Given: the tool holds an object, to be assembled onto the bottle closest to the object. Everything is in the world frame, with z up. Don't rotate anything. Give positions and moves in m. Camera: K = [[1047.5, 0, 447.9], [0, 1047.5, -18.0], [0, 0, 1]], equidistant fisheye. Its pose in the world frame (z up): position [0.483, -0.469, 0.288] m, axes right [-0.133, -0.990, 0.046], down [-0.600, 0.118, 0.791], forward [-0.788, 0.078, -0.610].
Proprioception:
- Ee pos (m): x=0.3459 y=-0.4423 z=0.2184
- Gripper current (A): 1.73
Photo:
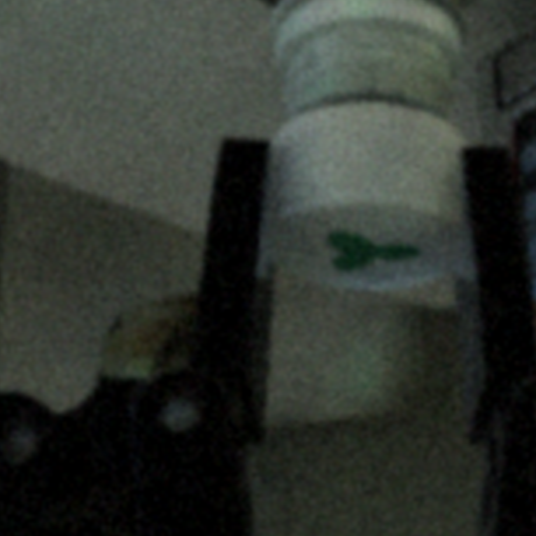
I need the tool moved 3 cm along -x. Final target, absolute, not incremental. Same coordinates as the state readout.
x=0.3159 y=-0.4423 z=0.2184
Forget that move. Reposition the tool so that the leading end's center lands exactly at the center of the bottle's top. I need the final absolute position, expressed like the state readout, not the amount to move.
x=0.3427 y=-0.4419 z=0.2128
